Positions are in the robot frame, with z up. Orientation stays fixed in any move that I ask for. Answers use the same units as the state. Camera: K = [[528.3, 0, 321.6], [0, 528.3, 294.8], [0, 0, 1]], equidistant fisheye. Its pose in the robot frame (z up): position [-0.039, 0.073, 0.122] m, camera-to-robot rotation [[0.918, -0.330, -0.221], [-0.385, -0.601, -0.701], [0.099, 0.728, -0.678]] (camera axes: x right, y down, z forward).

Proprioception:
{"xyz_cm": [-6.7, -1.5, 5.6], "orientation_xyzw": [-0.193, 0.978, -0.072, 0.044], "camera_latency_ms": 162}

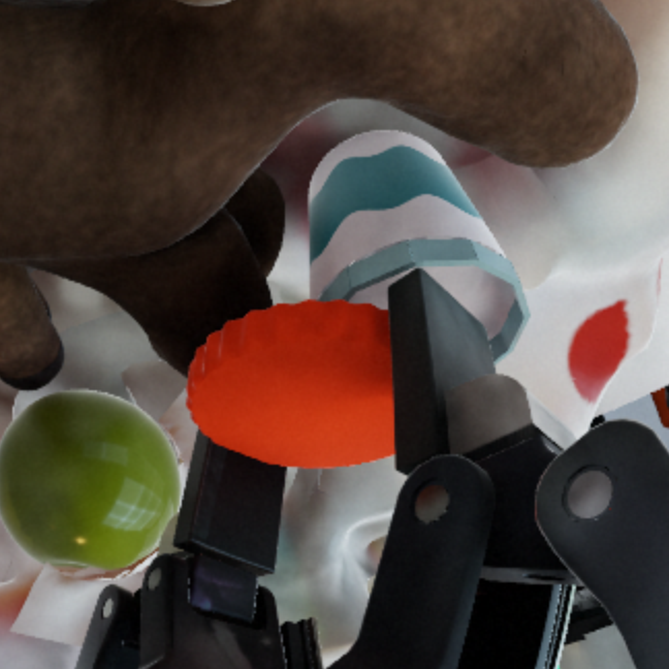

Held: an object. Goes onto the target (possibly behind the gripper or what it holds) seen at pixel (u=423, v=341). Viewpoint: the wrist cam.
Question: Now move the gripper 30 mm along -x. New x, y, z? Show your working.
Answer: Now at [-6.7, -1.5, 5.6]
Move by [-3.0, 0.0, 0.0]
x: -6.7 - 3.0 = -9.7
y: -1.5 + 0.0 = -1.5
z: 5.6 + 0.0 = 5.6
=> [-9.7, -1.5, 5.6]
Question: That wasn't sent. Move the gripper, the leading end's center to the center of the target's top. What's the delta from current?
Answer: [2.2, -0.4, -0.4]
